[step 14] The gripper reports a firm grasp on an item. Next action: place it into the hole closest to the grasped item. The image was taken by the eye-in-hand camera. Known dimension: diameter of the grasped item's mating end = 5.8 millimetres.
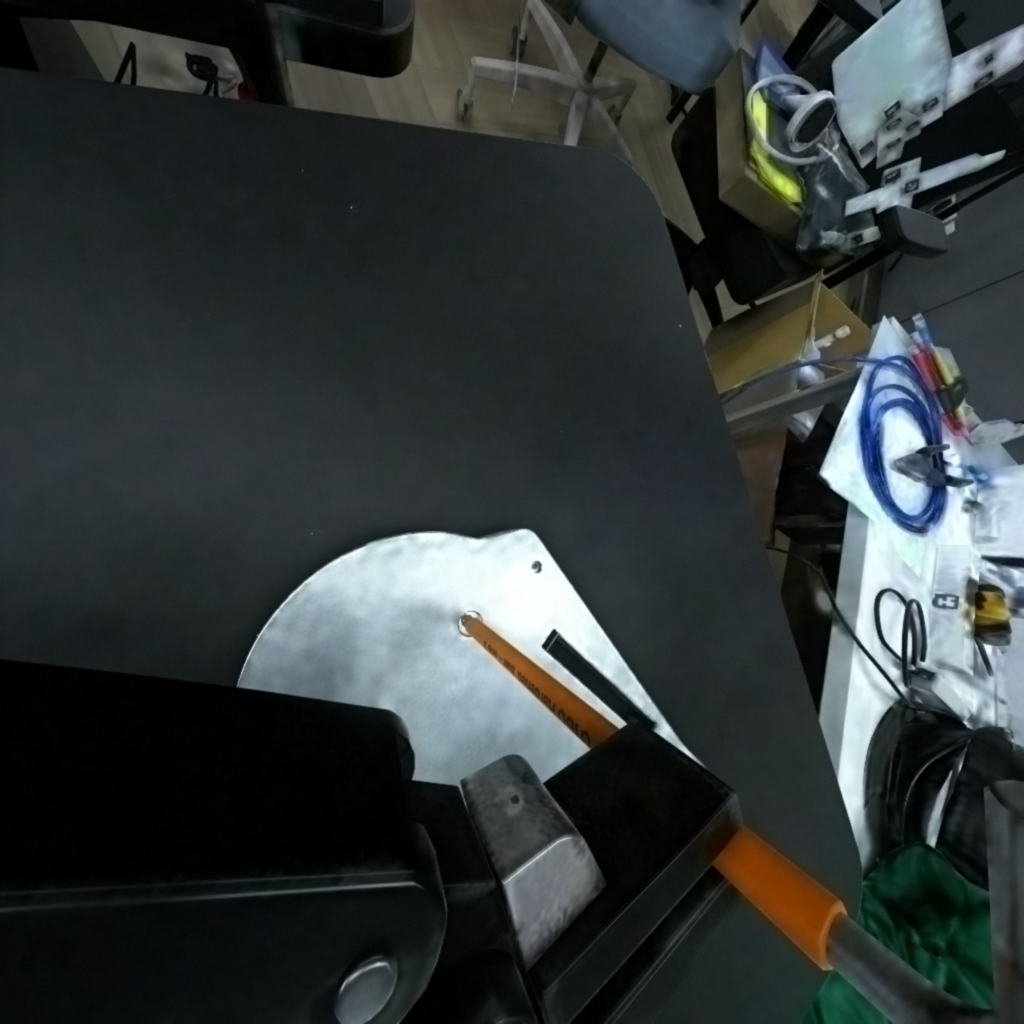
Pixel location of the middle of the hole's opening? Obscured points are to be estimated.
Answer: (470, 623)
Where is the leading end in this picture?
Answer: (464, 618)
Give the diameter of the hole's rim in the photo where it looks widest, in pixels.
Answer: 25 px
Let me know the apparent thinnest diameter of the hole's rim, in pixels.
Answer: 22 px
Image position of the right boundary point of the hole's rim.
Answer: (481, 622)
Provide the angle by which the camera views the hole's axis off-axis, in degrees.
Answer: 20 degrees
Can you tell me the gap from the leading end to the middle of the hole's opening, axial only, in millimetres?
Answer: 1 mm
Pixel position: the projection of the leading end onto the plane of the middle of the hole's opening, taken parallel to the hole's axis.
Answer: (464, 618)
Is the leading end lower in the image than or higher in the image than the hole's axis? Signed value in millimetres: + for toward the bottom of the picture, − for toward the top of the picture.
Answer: -3
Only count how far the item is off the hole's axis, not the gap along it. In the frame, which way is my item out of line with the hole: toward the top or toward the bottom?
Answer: top
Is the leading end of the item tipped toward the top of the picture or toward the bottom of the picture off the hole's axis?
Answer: up
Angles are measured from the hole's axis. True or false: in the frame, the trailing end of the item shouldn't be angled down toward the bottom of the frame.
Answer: True
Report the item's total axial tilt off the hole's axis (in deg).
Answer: 7 degrees
